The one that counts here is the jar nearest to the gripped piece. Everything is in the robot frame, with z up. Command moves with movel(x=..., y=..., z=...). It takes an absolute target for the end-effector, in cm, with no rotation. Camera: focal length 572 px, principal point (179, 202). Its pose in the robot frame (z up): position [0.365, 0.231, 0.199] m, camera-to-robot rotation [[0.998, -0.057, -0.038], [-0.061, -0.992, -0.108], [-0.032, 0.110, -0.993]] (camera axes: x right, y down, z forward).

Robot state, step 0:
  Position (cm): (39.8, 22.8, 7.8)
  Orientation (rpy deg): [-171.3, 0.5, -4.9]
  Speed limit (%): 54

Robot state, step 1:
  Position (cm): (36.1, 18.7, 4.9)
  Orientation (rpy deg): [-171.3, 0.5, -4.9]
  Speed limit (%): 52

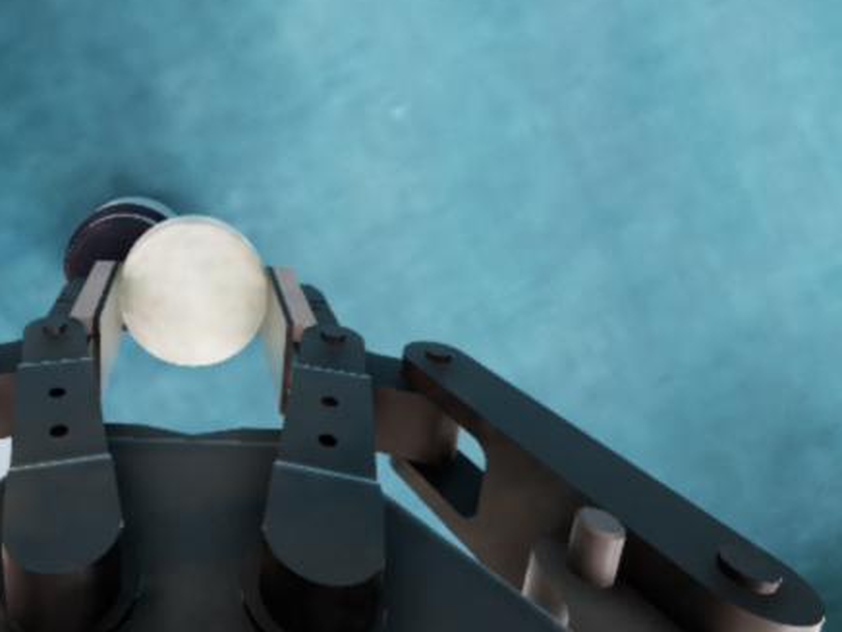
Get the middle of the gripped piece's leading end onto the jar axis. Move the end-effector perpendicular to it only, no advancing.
movel(x=34.1, y=18.9, z=4.9)
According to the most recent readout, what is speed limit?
52%
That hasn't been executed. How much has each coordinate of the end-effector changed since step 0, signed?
(-3.7, -4.1, -2.9)
